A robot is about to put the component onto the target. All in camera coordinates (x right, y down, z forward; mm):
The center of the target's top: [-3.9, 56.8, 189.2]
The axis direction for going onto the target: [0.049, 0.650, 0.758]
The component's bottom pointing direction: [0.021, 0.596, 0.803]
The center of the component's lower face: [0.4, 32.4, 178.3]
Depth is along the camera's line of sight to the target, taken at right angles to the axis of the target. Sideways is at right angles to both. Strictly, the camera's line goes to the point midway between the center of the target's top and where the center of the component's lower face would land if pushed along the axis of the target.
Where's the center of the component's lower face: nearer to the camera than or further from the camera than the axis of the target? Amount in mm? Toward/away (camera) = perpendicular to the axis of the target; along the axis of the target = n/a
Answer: further, 10.7 mm
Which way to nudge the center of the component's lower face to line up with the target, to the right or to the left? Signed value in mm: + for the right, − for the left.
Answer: -6.8
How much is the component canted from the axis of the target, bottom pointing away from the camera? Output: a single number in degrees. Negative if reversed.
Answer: 4.2
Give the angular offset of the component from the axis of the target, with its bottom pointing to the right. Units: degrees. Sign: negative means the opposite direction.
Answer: -1.1
